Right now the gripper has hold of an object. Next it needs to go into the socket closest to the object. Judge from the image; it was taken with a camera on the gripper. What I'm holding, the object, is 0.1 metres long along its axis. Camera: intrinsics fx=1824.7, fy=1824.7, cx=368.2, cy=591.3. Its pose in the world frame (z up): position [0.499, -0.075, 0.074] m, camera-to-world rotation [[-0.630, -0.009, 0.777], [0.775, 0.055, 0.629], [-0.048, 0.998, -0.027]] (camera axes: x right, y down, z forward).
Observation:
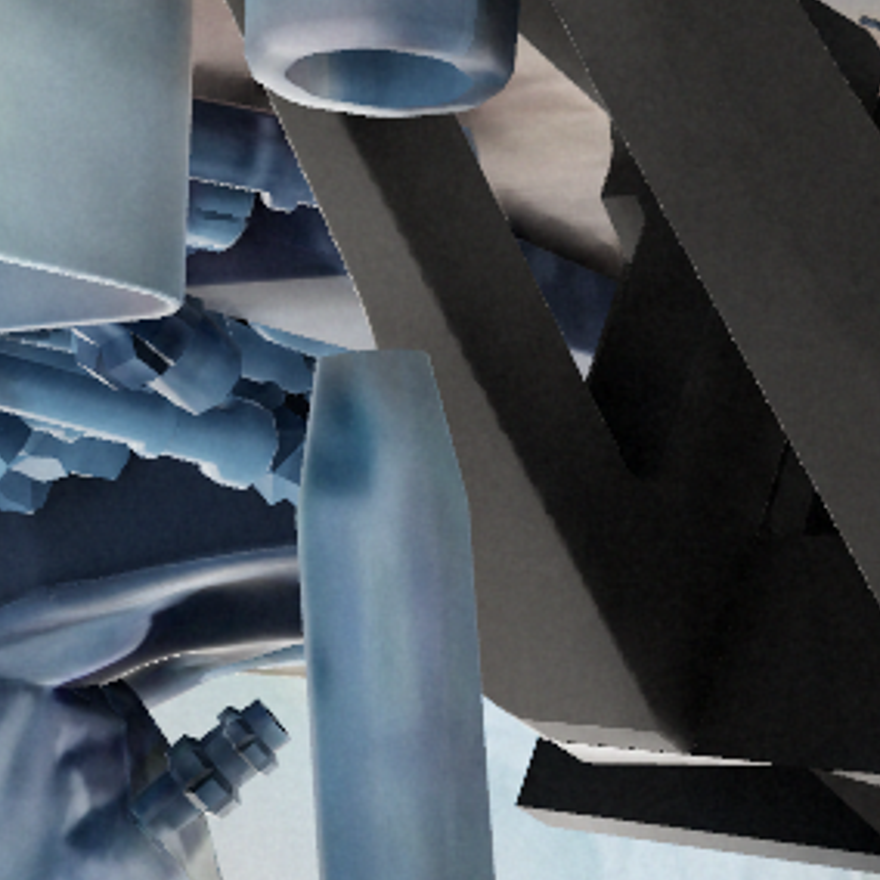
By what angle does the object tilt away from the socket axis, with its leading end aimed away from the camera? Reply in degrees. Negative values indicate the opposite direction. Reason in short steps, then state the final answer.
If it were straight, the object would be seen about 81° from end-on
It's seen about 82° from end-on
Its back end leans 82 - 81 = 1° farther from the camera, so its leading end points closer to the camera
=> -1
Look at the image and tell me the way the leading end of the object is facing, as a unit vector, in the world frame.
[0.07, -0.10, -0.99]
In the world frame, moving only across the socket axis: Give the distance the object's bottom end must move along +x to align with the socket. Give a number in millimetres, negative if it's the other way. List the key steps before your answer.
Move right ≈ -0.4 mm, along [-0.62, 0.78, 0.00]
Move farther from the camera ≈ -7.8 mm, along [0.78, 0.62, 0.00]
x: -0.4 × -0.62 + -7.8 × 0.78 = -5.8 mm
=> -5.8
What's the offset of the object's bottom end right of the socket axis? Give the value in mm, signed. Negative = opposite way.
+0.4
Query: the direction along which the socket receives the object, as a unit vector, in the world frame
[0.00, 0.00, -1.00]
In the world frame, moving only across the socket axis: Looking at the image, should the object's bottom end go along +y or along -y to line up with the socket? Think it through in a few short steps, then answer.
Move right ≈ -0.4 mm, along [-0.62, 0.78, 0.00]
Move farther from the camera ≈ -7.8 mm, along [0.78, 0.62, 0.00]
y: -0.4 × 0.78 + -7.8 × 0.62 = -5.1 mm
=> -y
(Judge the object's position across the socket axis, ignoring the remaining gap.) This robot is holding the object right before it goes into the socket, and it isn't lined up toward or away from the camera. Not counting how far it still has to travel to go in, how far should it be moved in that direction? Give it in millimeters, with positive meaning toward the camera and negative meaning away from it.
+7.8 mm
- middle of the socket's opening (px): (379, 78)
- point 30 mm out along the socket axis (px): (353, 613)
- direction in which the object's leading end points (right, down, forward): [-0.07, -1.00, 0.02]
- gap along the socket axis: 14.5 mm
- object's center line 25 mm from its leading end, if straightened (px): (351, 774)
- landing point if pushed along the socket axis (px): (383, 118)
